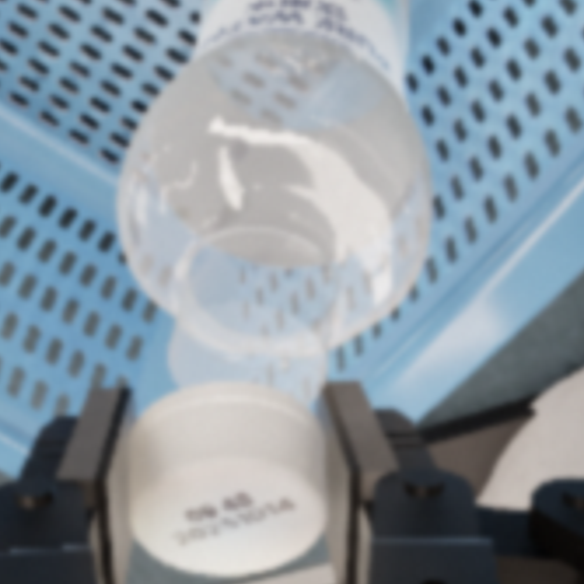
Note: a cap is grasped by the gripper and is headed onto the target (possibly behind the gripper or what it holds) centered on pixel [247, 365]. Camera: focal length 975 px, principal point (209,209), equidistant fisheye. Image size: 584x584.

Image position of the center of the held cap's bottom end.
(226,448)
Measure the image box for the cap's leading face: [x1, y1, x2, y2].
[127, 380, 324, 506]
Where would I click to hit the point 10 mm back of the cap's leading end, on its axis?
(228,499)
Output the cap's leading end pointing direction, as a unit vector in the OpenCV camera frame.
[-0.02, -0.58, 0.81]
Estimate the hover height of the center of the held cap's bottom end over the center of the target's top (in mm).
8.2 mm
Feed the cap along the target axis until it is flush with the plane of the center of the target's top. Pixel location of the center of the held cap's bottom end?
(233,412)
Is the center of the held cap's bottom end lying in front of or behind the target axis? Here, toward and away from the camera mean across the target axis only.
behind
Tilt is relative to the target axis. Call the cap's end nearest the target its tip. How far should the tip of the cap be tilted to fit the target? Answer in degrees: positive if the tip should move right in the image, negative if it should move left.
+10°
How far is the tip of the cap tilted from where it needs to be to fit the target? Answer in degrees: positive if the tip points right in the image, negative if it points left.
-10°
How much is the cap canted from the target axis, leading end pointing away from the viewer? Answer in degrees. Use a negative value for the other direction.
-2
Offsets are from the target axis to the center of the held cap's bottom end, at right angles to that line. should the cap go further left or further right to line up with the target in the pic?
further right
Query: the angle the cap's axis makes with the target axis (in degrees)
10°
